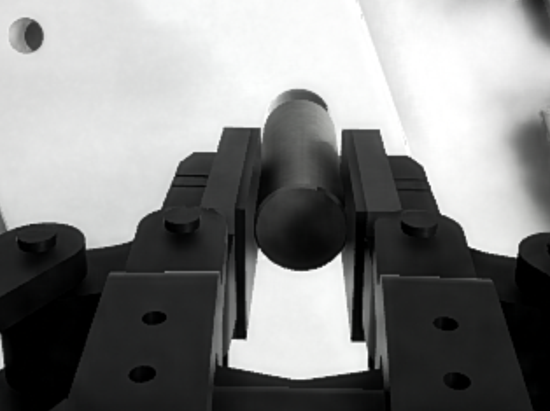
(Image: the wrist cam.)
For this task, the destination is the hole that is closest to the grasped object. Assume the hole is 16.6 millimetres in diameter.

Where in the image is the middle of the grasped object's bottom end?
[299, 133]
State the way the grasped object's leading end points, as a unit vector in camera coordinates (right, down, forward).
[0.01, -0.30, 0.95]
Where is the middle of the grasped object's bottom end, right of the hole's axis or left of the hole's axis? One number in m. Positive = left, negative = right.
0.000
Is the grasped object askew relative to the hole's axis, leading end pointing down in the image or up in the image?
Up
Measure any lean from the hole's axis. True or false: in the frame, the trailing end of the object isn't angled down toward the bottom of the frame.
False
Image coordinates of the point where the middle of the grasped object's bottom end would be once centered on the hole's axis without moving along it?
[299, 134]
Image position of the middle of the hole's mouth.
[298, 121]
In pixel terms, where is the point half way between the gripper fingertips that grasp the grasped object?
[300, 192]
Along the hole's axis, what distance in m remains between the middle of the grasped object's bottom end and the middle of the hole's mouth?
Can't tell exactly from nearly end-on: probably 0.020 to 0.043 m. A look from the side would settle it.
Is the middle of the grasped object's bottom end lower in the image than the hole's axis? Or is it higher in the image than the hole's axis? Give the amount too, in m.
0.000 m
